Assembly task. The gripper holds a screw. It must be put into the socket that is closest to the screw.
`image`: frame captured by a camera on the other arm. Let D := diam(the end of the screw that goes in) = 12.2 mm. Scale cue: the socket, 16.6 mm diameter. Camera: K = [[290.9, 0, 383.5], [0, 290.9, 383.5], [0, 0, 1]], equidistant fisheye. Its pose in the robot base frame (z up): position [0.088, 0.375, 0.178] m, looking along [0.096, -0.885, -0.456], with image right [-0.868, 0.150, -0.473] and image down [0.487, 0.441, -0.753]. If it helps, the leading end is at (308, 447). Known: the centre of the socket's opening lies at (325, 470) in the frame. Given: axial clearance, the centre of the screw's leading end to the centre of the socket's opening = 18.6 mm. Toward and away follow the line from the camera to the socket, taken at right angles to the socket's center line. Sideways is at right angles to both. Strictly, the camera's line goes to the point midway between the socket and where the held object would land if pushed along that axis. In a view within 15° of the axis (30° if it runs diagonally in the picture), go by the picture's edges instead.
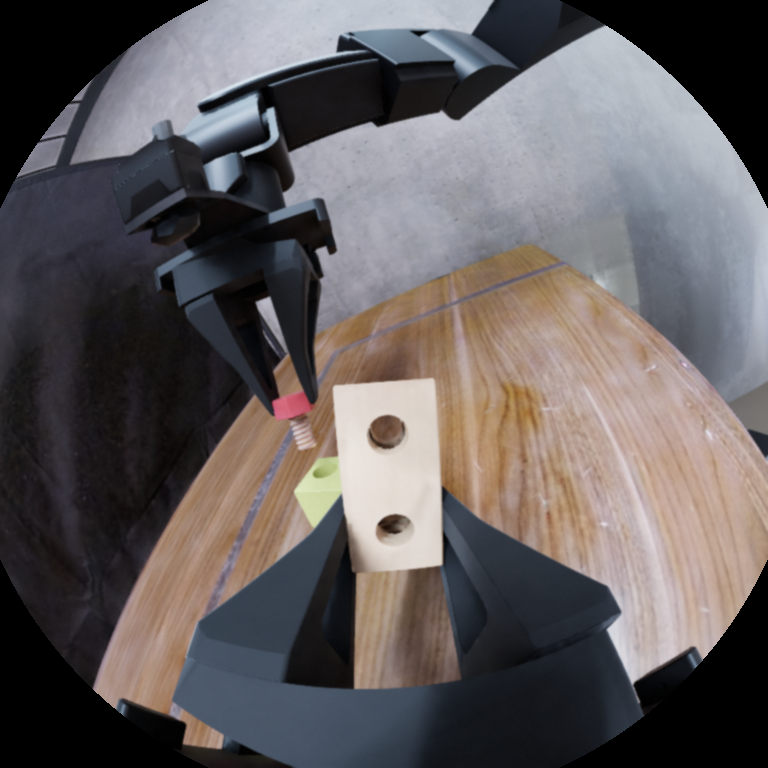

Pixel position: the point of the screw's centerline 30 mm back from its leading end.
(292, 400)
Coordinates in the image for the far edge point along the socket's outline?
(322, 465)
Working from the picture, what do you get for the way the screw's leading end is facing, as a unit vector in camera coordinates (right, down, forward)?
[0.28, 0.95, 0.12]
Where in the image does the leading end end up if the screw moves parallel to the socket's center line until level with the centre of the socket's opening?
(319, 472)
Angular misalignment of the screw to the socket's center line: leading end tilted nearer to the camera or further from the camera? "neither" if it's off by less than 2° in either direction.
Nearer
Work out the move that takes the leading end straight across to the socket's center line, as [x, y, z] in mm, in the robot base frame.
[-3.8, -0.4, -1.1]
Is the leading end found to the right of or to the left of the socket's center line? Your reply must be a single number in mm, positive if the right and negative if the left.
-4
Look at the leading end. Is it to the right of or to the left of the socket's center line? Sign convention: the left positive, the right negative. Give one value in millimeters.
4
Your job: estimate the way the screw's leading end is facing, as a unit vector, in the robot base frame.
[0.23, 0.36, -0.90]
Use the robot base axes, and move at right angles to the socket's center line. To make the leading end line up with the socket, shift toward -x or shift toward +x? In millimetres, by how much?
-x, 4 mm
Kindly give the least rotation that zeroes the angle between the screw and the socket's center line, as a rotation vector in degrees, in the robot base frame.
[-8, 0, -2]
